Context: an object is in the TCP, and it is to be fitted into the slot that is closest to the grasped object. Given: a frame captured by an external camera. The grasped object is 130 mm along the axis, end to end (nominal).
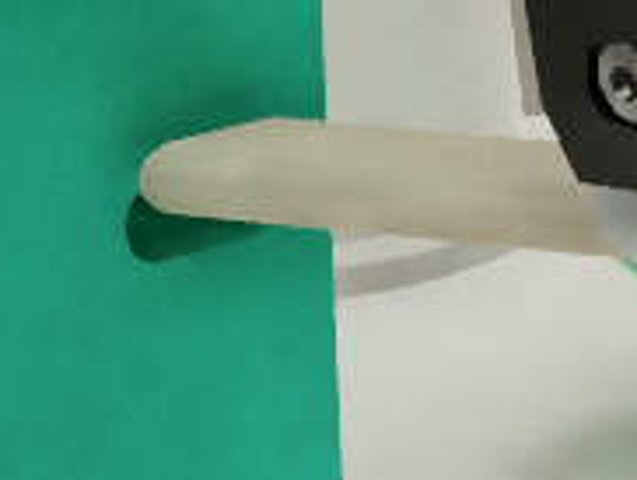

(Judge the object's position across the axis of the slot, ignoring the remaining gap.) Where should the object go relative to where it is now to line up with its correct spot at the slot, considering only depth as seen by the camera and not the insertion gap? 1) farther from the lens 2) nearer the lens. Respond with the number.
1
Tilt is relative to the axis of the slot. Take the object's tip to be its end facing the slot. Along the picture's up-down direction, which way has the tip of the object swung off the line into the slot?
Downward
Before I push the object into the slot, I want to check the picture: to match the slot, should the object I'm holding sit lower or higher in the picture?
lower
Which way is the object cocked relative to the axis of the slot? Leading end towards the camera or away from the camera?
Away
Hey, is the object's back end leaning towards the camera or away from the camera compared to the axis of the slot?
Towards
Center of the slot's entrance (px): [206, 209]
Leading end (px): [212, 164]
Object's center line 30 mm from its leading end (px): [529, 188]
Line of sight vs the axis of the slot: 45°
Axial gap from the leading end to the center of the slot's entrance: 2.1 mm
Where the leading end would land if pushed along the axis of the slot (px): [190, 159]
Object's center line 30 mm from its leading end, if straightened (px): [544, 231]
